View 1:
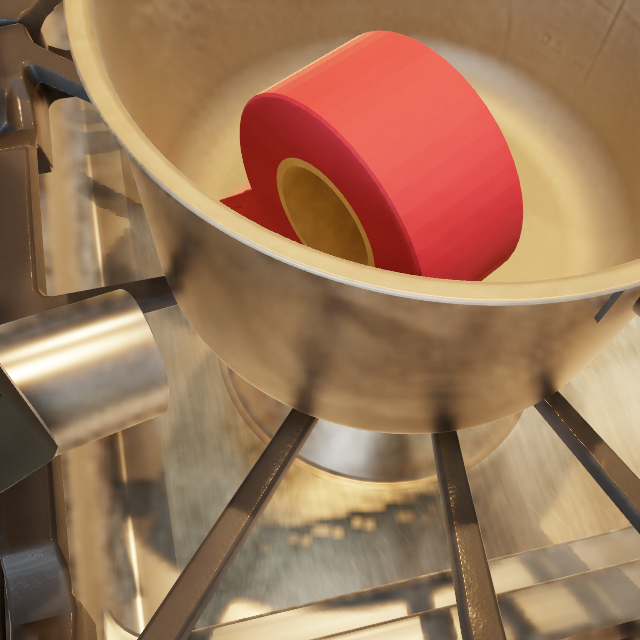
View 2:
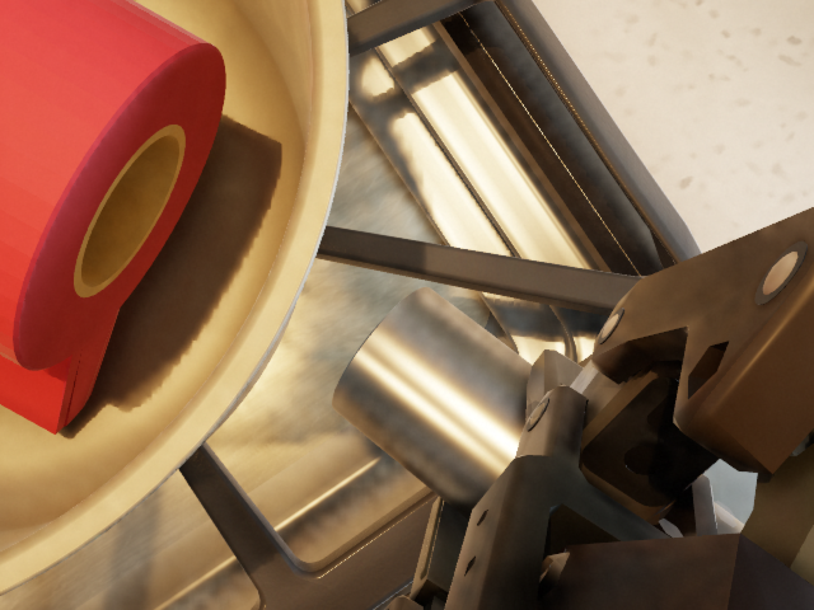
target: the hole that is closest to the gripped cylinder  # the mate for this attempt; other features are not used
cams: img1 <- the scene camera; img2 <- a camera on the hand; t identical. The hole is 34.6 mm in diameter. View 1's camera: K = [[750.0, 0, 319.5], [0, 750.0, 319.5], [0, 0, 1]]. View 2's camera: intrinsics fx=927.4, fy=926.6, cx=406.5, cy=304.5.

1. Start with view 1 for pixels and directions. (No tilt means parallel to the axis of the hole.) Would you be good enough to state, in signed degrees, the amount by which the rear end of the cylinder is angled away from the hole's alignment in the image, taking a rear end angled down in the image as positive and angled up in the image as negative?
-15°
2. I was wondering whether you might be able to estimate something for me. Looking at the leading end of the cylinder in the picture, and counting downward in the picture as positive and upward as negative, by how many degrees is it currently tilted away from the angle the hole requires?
+15°
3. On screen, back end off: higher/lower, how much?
Higher, 15°
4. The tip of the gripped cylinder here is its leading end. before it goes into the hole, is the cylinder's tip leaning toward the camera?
no
